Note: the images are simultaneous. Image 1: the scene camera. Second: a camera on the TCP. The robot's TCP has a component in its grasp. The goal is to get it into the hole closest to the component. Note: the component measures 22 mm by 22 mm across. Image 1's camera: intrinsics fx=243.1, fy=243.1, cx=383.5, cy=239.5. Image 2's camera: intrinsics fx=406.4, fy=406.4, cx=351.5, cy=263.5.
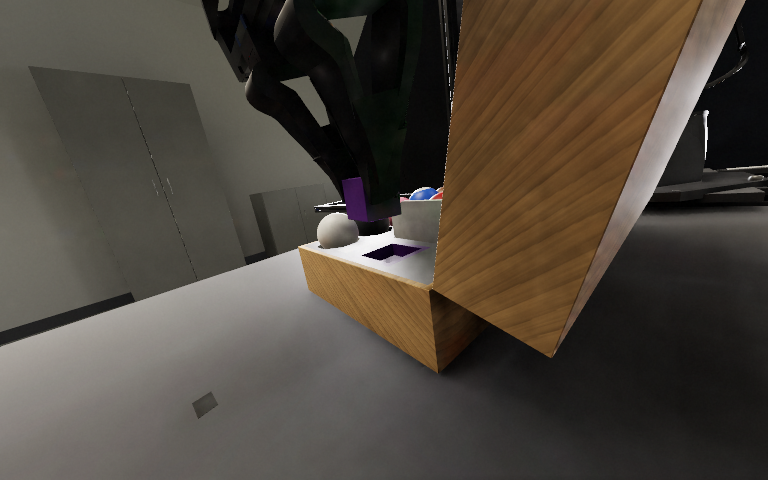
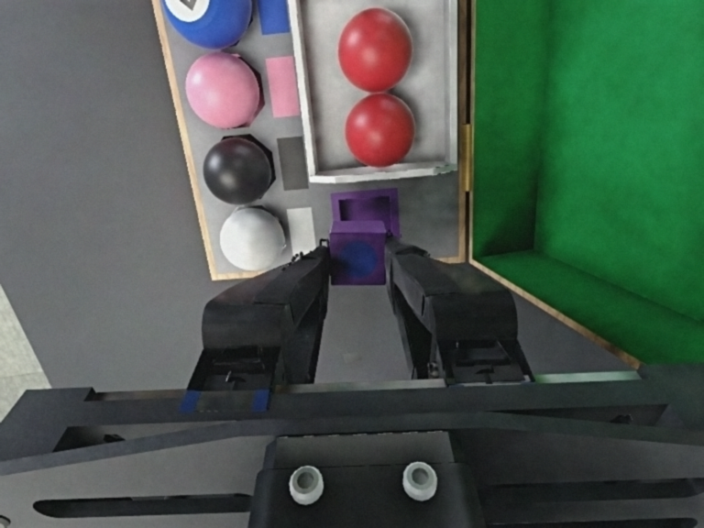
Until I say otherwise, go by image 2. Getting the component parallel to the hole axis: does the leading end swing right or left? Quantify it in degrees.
1 degree right
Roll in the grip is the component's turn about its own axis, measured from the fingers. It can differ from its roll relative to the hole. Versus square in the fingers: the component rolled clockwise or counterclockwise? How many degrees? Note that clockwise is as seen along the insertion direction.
2 degrees clockwise
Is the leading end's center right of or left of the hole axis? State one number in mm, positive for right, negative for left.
-3.8
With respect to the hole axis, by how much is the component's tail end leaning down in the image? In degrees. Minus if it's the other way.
-1
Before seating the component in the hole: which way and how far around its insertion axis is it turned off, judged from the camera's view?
clockwise 3°
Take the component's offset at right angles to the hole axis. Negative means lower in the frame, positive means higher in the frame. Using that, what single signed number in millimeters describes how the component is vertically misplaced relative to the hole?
-4.6 mm
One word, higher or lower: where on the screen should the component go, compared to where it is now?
higher
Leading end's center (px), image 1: (374, 217)
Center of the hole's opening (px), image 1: (390, 252)
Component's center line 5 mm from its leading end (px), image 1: (373, 208)
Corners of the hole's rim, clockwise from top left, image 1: (360, 255), (392, 243), (422, 248), (388, 263)
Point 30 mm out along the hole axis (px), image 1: (382, 199)
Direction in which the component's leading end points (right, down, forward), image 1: [0.12, 0.96, 0.25]
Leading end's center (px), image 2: (357, 244)
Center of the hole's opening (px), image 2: (366, 223)
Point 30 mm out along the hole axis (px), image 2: (366, 240)
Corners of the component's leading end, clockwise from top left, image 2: (332, 220), (382, 220), (382, 268), (333, 268)
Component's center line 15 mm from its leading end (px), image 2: (358, 254)
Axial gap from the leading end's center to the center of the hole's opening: 21.2 mm
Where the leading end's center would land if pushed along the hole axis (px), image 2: (358, 232)
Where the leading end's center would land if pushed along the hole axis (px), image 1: (380, 253)
